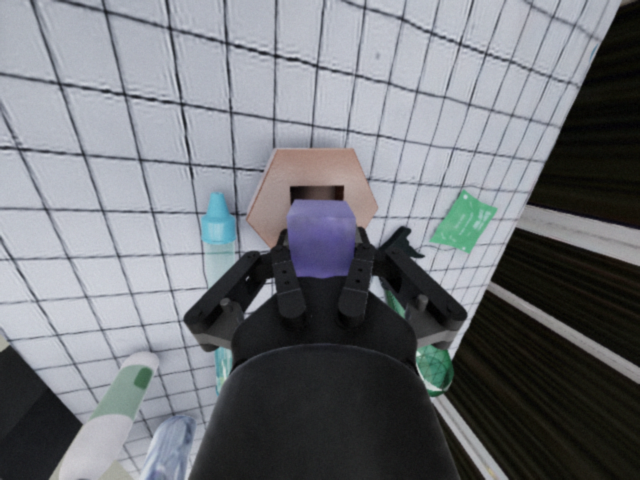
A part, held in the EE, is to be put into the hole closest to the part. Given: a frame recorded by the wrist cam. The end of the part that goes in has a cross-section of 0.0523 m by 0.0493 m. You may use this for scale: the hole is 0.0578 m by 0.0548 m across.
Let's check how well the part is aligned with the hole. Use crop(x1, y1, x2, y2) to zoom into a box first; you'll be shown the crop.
crop(270, 160, 400, 290)
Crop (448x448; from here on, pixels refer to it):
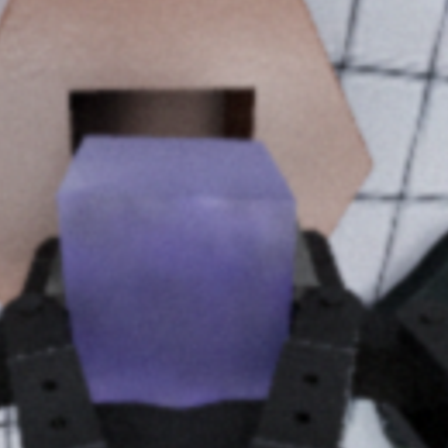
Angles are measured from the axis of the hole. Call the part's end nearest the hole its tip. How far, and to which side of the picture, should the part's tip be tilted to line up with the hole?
17.0° to the left
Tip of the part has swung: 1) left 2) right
2
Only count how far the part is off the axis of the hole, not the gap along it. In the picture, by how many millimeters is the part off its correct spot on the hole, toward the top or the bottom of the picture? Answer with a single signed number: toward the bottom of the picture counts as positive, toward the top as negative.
+7.9 mm
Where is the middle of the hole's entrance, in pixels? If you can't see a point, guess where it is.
(165, 185)
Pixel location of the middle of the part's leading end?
(174, 225)
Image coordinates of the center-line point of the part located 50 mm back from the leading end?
(171, 303)
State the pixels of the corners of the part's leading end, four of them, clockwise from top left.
(83, 136), (264, 135), (257, 306), (94, 306)
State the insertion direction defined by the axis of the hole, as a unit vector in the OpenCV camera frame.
[-0.27, -0.41, 0.87]
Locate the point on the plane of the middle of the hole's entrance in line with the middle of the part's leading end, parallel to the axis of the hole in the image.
(163, 210)
